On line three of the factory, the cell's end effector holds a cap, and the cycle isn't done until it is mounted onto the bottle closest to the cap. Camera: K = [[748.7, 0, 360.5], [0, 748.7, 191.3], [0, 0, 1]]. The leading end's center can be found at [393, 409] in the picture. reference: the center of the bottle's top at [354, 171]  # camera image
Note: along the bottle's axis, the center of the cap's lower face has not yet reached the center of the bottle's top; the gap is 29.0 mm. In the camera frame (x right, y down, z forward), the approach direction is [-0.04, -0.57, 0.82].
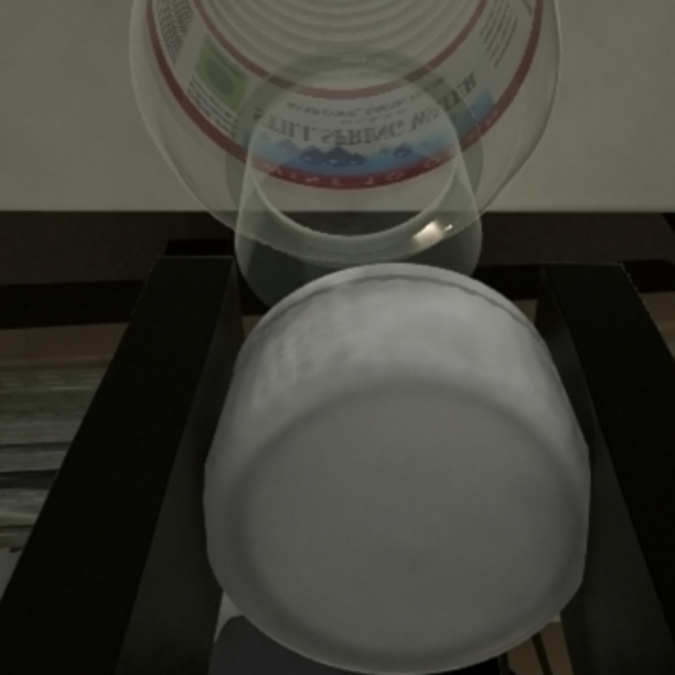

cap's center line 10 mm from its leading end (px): [395, 488]
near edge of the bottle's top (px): [344, 51]
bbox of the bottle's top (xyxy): [223, 51, 483, 270]
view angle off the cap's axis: 34.5 degrees
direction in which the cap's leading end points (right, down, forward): [0.02, -0.31, 0.95]
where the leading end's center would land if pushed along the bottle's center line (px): [374, 212]
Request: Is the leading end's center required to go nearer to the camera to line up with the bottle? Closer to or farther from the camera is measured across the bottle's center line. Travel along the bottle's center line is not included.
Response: yes
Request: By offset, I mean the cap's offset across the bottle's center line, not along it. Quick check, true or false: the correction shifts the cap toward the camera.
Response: True
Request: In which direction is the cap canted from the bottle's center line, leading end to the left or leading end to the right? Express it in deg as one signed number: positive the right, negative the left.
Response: 2.3
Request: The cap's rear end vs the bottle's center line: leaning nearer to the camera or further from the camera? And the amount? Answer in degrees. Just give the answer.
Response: 16.7 degrees nearer
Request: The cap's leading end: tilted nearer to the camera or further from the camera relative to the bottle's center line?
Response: further
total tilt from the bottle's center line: 16.8 degrees
